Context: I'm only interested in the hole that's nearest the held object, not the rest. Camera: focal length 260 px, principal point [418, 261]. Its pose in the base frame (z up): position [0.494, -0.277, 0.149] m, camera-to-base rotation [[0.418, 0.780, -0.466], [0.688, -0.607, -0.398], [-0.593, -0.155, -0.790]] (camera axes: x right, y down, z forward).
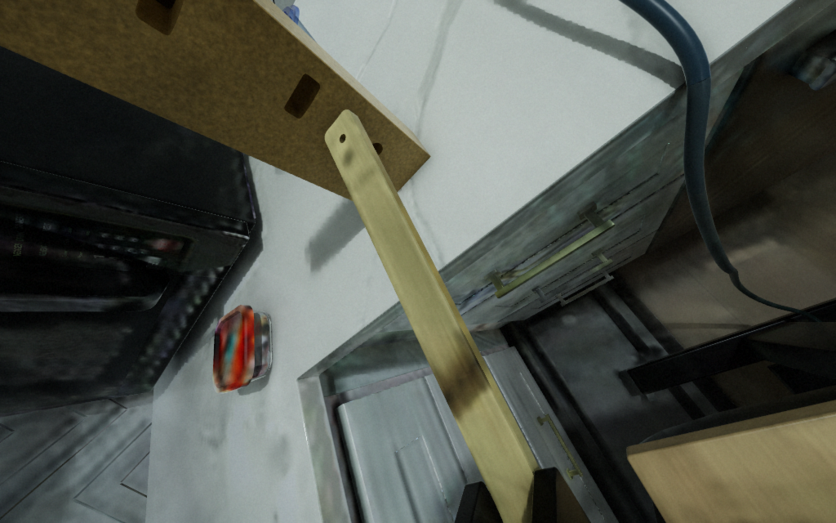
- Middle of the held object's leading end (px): [339, 124]
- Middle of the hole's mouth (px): [302, 97]
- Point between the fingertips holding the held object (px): [524, 505]
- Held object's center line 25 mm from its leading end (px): [355, 156]
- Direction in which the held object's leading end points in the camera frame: [-0.43, -0.85, 0.30]
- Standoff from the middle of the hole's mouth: 2.98 cm
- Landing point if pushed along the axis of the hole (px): [326, 98]

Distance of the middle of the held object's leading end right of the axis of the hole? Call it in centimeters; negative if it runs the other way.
1.26

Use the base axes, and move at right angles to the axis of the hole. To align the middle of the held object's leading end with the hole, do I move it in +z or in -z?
+z

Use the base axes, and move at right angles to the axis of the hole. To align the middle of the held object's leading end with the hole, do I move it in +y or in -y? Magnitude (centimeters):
0.80 cm -y

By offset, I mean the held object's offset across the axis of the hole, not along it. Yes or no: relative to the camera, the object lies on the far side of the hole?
Yes

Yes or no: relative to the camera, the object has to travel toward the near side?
Yes

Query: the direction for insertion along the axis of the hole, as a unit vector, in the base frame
[-1.00, 0.00, 0.00]

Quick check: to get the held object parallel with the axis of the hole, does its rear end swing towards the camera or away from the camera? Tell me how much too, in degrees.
11° towards

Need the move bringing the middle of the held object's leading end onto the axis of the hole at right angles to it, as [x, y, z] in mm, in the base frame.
[0.0, -8.0, 11.0]

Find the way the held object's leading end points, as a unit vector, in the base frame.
[-0.98, 0.10, 0.15]
